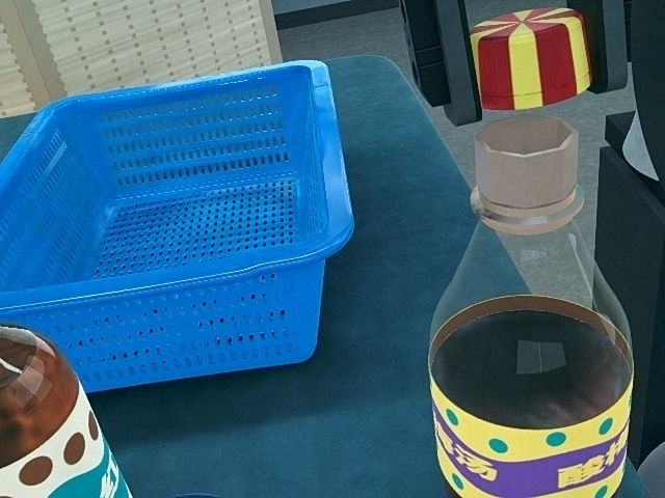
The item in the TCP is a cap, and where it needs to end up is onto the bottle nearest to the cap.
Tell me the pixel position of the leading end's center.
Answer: (529,89)

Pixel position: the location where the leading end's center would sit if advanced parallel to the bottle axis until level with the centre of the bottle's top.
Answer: (529,116)

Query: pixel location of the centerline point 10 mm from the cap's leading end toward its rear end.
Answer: (525,52)

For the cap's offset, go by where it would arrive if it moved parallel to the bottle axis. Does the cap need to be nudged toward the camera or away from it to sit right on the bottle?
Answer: Toward it

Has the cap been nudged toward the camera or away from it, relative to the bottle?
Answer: Away from it

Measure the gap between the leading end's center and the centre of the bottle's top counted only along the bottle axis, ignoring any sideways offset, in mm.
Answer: 7.9 mm

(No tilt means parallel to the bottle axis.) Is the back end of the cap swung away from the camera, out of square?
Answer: Yes

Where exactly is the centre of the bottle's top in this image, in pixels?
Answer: (525,134)
